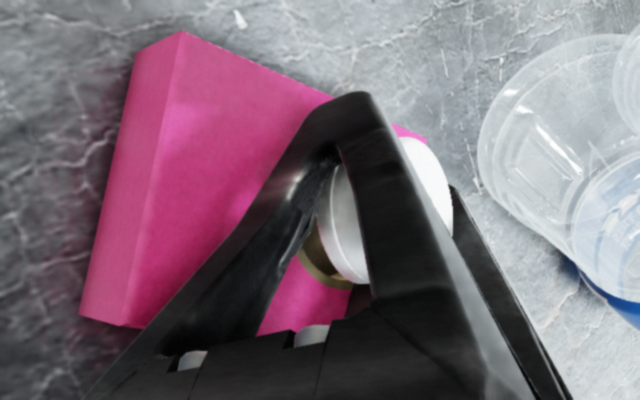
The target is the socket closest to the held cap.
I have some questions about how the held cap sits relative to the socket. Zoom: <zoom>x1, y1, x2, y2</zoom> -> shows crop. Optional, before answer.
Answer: <zoom>180, 80, 430, 330</zoom>
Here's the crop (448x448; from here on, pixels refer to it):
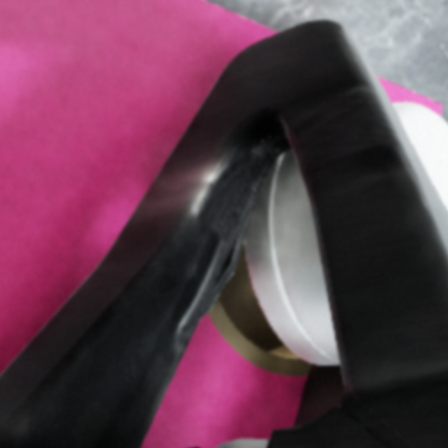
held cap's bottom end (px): (316, 242)
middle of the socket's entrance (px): (300, 238)
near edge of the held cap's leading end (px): (242, 241)
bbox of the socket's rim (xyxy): [205, 118, 384, 357]
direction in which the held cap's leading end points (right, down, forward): [-0.79, 0.13, 0.59]
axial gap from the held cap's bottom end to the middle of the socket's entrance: 10.4 mm
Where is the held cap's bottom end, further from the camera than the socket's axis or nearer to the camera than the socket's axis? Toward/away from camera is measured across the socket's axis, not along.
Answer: nearer
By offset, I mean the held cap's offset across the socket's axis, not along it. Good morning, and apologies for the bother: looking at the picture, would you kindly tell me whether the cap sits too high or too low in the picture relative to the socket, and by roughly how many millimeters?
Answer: Too low, by 0.6 mm
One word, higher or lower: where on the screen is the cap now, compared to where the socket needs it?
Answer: lower
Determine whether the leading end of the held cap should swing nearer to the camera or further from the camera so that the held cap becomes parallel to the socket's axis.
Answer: further
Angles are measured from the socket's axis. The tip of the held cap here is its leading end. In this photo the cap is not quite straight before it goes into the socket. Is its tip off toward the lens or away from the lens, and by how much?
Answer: Toward the lens, 14°
